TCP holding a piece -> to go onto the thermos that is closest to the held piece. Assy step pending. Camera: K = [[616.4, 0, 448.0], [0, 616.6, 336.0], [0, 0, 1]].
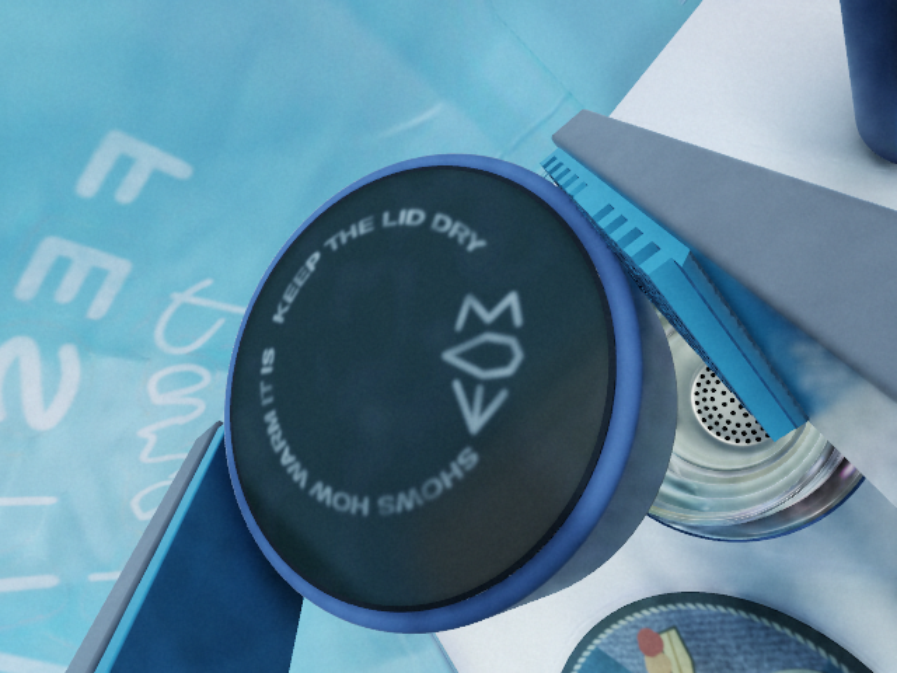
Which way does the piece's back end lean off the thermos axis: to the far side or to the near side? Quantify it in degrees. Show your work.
If it were straight, the piece would be seen about 33° from end-on
It's seen about 27° from end-on
Its back end leans 33 - 27 = 6° to the near side, so its leading end points to the far side
=> Near side, 6°
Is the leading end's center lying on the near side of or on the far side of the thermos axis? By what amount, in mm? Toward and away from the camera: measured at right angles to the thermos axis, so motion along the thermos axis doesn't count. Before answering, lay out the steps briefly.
Leading end at (481, 401), thermos at (686, 383)
Gap along the axis ≈ 33.9 mm
Pushed straight on, it lands at (566, 409)
Its miss has a component of 114.5 px to the far side
Scale that way ≈ 4.84 px/mm
Offset = 114.5 / 4.84 = 23.7 mm
=> Far side, 23.7 mm
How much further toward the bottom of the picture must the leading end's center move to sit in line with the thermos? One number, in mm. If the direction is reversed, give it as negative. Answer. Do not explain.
-8.9
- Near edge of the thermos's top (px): (848, 405)
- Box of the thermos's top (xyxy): [561, 251, 848, 524]
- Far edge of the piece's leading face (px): (337, 373)
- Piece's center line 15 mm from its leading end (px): (438, 386)
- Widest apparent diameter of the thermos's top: 287 px
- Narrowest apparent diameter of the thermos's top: 272 px
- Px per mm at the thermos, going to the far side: 5.4
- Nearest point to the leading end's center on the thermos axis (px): (623, 366)
